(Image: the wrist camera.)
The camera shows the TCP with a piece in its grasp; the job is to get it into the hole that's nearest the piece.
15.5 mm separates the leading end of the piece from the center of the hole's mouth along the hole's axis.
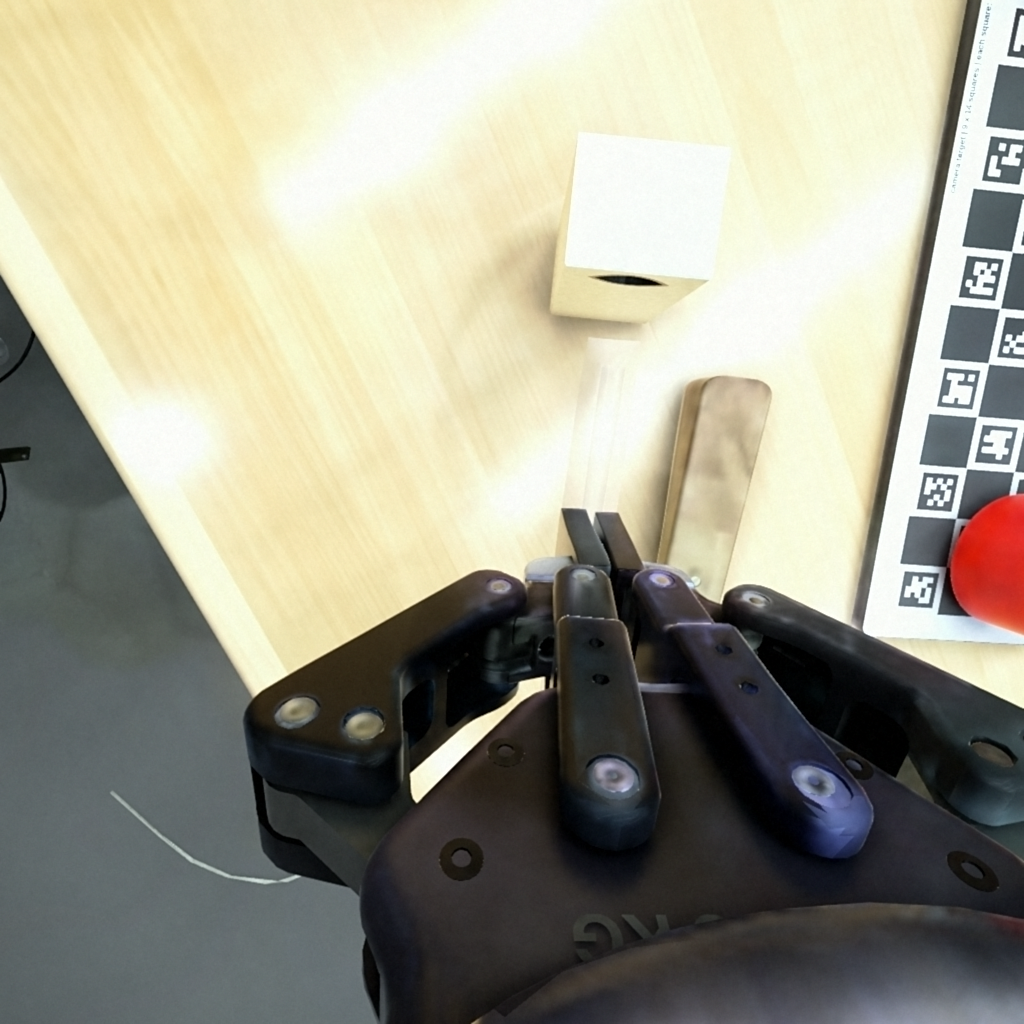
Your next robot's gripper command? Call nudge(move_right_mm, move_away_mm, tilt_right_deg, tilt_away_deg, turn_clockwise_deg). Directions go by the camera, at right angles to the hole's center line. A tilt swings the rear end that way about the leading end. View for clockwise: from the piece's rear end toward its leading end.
nudge(1.9, 5.5, 1, -14, 0)
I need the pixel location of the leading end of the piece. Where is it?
(614, 338)
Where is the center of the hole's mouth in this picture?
(629, 280)
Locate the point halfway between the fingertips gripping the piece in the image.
(585, 541)
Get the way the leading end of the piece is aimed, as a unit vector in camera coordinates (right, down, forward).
[0.08, -0.91, -0.41]
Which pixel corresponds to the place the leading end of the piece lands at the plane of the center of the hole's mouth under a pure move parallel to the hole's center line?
(622, 275)
